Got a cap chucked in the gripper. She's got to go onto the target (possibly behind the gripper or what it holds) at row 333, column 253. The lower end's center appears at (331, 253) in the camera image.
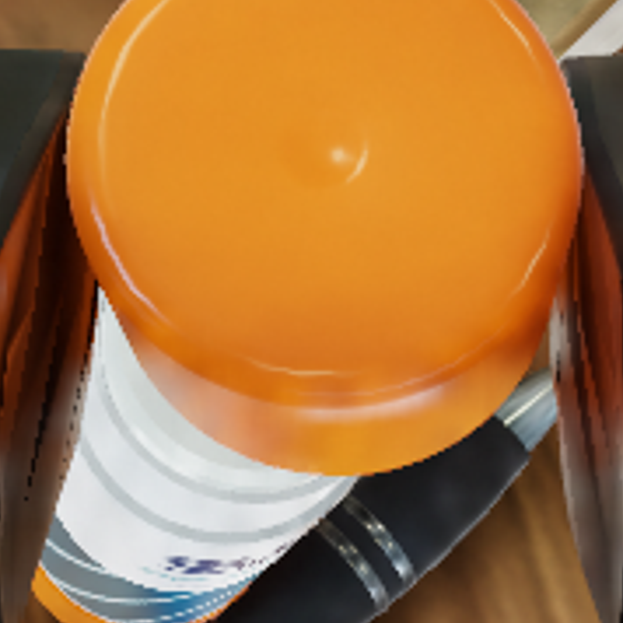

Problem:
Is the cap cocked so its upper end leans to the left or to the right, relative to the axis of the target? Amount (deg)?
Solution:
Left, 10 degrees
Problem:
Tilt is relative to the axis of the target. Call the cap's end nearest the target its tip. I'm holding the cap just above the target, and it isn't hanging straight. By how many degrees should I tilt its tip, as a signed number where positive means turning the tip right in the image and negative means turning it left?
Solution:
-10°
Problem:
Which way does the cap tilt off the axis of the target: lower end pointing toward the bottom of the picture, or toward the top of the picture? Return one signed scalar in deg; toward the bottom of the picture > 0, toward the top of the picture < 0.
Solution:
-1
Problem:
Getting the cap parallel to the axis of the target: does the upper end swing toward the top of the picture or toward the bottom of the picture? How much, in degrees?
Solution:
Up, 1 degree
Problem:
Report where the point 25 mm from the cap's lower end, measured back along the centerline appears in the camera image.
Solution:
(334, 147)
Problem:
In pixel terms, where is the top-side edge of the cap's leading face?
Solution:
(328, 40)
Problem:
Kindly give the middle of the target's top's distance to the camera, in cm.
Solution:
18.3 cm
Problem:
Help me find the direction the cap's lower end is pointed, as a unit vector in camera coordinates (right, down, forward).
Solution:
[0.03, 0.37, 0.93]
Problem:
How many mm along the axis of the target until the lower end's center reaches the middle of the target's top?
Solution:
Unclear when looking along the axis: about 31 to 50 mm. A look from the side would settle it.
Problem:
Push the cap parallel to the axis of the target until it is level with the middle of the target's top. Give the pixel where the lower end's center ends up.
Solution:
(250, 363)
